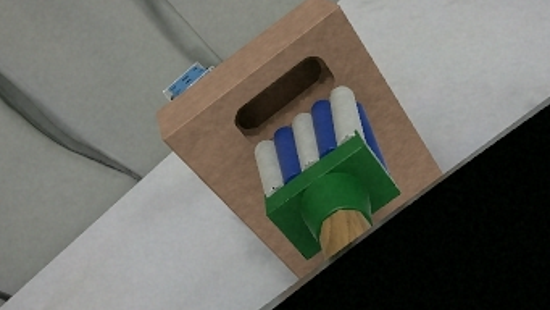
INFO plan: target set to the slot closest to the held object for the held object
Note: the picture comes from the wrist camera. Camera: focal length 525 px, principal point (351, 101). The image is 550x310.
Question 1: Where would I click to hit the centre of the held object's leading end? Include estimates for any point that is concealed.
(309, 130)

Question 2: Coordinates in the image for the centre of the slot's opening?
(286, 100)

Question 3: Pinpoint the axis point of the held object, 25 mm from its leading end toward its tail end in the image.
(319, 159)

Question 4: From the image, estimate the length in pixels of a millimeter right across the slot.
2.4

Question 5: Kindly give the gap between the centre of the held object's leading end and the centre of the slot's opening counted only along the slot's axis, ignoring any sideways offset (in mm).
26.4

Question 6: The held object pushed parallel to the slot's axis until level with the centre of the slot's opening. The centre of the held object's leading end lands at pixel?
(288, 105)

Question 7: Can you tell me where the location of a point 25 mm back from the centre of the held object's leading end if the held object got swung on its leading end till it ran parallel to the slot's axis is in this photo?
(335, 160)

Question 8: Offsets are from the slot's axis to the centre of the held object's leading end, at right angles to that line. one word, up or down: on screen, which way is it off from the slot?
down

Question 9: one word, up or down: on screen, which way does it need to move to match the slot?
up

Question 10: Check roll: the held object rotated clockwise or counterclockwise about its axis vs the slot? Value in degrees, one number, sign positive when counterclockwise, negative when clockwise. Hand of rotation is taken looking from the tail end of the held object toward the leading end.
+1

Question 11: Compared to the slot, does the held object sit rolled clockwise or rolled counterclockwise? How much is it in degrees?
1° counterclockwise

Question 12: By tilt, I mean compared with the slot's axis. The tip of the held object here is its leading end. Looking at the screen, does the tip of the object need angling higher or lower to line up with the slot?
Higher

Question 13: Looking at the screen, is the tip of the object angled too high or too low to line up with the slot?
Too low

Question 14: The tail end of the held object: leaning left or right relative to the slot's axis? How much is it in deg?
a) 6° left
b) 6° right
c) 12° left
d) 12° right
c

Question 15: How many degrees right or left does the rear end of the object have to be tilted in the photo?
12° right.

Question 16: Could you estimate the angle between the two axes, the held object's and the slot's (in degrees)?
12
